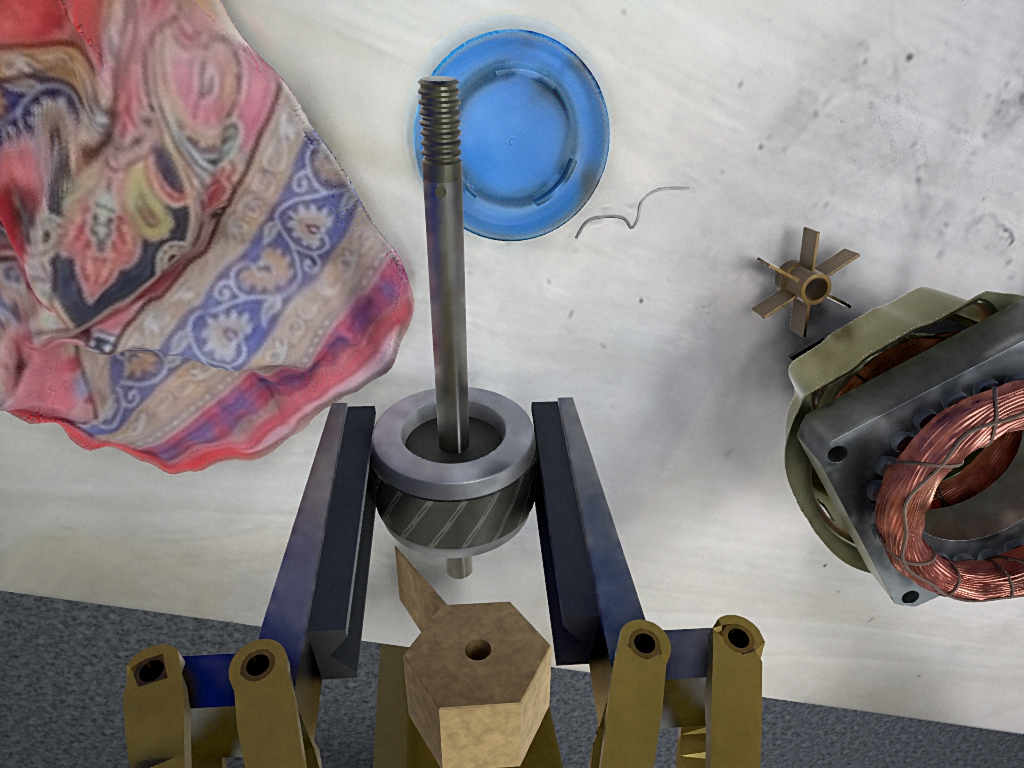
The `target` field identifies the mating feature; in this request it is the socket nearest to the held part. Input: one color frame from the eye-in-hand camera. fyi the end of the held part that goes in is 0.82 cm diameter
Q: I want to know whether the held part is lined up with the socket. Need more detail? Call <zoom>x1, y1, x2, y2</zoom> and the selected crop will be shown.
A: <zoom>320, 440, 610, 730</zoom>
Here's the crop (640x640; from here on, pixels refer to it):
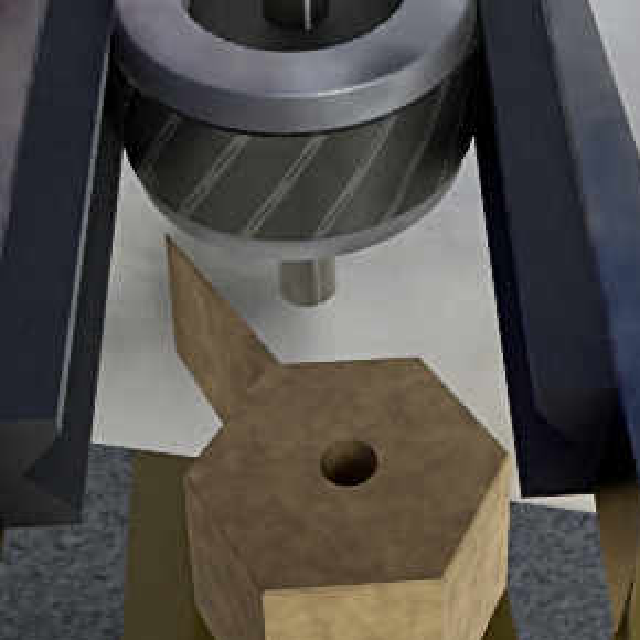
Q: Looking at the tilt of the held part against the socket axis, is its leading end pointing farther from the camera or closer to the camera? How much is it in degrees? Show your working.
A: If it were straight, the held part would be seen about 49° from end-on
It's seen about 41° from end-on
Its back end leans 49 - 41 = 8° closer to the camera, so its leading end points farther from the camera
Final answer: 8 degrees farther
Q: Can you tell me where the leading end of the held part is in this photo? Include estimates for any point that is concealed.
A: x=308, y=287
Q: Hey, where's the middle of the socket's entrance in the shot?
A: x=348, y=462
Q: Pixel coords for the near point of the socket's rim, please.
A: x=349, y=486
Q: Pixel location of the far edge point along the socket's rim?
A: x=347, y=439
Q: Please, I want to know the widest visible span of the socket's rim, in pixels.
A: 59
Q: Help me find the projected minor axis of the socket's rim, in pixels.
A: 47
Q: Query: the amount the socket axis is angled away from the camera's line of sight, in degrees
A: 42
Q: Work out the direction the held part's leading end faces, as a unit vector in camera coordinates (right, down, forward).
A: [-0.01, 0.84, 0.54]
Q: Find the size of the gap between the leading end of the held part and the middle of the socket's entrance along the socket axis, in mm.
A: 34.7
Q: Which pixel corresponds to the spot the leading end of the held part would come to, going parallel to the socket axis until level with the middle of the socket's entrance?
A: x=315, y=466
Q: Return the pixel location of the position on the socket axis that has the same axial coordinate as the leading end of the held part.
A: x=344, y=283
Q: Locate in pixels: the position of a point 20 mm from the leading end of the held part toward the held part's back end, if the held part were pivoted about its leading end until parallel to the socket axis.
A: x=303, y=171
